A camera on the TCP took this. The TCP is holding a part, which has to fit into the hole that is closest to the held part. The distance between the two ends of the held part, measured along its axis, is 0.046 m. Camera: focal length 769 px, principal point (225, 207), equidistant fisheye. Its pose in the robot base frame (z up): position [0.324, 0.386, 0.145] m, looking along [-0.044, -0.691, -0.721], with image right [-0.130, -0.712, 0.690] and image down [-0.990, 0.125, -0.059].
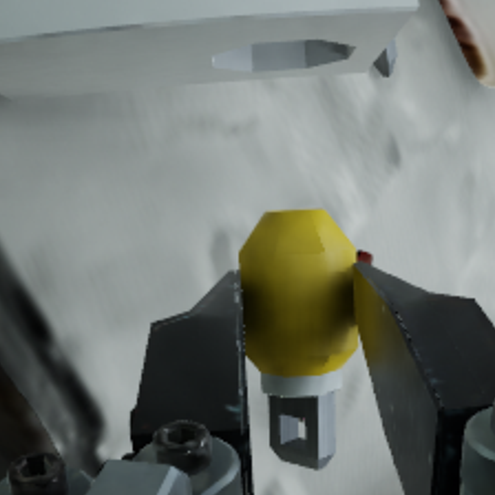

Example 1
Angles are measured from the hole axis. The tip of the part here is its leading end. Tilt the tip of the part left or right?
Left
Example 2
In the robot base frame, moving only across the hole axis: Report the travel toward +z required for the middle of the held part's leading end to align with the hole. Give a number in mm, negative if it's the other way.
-1.4
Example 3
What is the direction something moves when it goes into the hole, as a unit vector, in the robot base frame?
[1.00, -0.08, 0.00]
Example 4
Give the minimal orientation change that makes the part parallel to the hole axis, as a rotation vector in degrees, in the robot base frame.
[0, 2, 0]
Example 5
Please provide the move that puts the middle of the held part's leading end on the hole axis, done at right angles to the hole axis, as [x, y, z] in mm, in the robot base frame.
[-0.1, -1.7, -1.4]
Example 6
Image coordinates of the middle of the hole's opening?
(282, 57)
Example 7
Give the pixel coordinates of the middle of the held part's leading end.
(294, 209)
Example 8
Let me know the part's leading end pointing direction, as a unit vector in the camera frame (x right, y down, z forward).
[-0.04, -1.00, -0.01]
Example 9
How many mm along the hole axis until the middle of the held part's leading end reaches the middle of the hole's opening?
27.4 mm
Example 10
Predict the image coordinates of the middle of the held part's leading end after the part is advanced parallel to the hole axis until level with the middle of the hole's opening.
(282, 54)
